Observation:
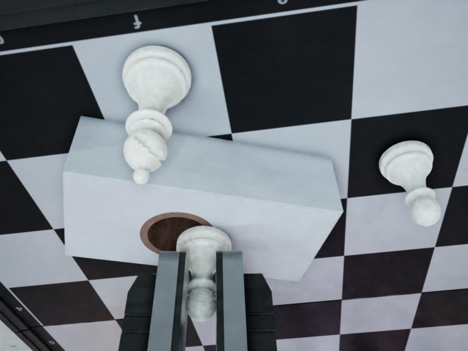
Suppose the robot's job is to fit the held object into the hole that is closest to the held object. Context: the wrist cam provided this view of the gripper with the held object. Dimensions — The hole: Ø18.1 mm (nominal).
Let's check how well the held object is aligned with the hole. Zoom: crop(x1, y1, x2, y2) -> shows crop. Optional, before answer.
crop(100, 161, 290, 351)
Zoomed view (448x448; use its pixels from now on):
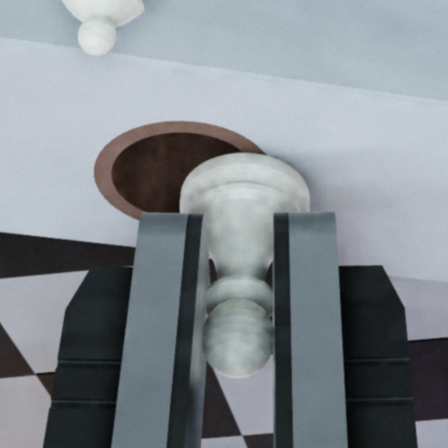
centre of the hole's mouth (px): [184, 178]
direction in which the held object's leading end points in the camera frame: [-0.01, -0.63, 0.77]
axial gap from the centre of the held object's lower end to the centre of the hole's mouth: 1 mm
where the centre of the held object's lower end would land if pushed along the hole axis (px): [245, 189]
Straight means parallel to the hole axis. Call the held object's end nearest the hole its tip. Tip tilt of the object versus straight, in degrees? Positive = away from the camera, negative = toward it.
+6.6°
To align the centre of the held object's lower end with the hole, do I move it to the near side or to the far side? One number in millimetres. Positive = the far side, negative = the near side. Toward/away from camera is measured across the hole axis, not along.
-2
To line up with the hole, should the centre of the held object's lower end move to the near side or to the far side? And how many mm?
near side, 2 mm
